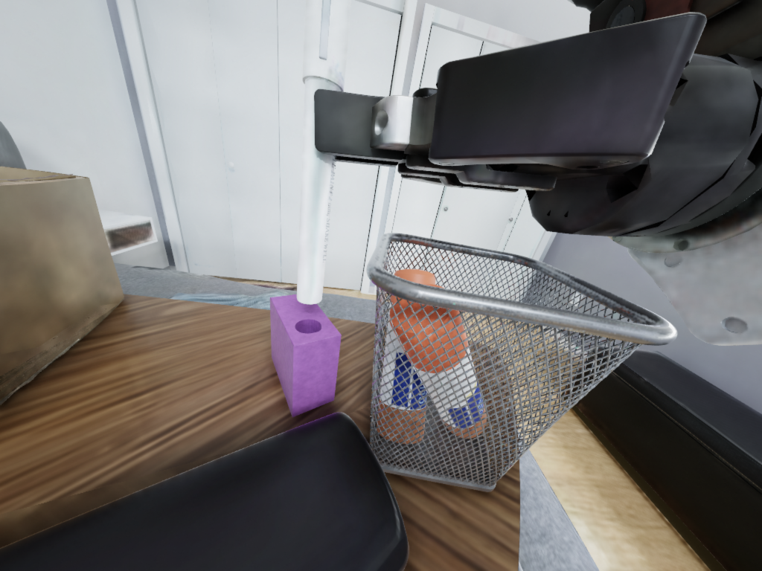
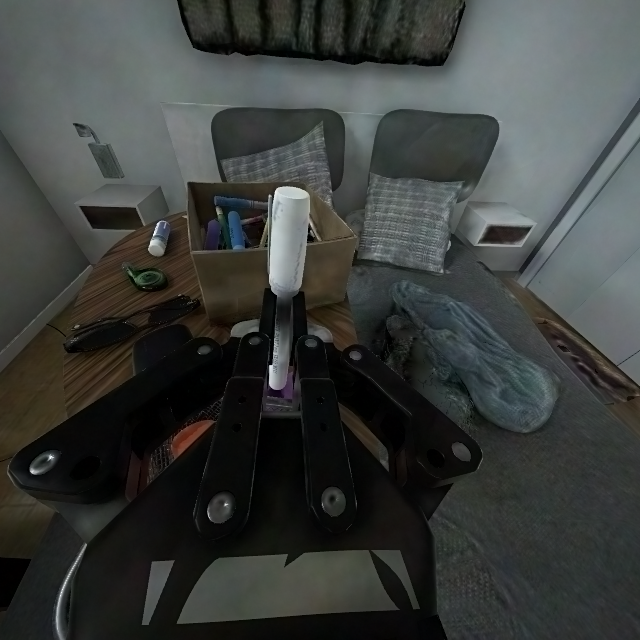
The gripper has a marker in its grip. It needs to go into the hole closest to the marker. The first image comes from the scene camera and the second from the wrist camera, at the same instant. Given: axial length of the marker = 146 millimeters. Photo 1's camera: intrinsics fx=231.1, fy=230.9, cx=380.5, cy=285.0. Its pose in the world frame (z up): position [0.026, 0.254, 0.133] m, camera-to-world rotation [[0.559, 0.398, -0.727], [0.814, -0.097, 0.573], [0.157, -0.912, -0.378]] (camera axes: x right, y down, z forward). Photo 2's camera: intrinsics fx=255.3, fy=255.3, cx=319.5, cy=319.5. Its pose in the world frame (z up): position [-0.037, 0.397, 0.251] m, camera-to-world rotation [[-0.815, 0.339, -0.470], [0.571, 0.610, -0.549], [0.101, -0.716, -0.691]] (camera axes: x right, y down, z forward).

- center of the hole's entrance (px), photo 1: (308, 326)
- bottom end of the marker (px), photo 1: (309, 299)
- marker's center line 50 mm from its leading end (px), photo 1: (315, 208)
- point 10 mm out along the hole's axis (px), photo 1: (309, 311)
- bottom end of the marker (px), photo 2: (277, 382)
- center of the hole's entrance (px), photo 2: (276, 394)
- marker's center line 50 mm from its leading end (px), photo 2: (280, 342)
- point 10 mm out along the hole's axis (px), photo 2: (275, 387)
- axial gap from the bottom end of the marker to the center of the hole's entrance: 16.5 mm
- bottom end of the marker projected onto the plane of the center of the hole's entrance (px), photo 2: (277, 393)
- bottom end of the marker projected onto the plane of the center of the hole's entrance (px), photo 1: (308, 324)
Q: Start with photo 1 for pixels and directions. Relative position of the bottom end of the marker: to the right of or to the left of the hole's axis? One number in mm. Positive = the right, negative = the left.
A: -0.3
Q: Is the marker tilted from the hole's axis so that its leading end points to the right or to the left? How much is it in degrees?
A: left, 1°
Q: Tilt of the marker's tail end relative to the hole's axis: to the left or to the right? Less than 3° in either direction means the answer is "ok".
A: ok
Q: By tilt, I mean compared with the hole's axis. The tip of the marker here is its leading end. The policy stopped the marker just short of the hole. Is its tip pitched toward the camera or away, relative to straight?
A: Its tip is pitched toward the camera.
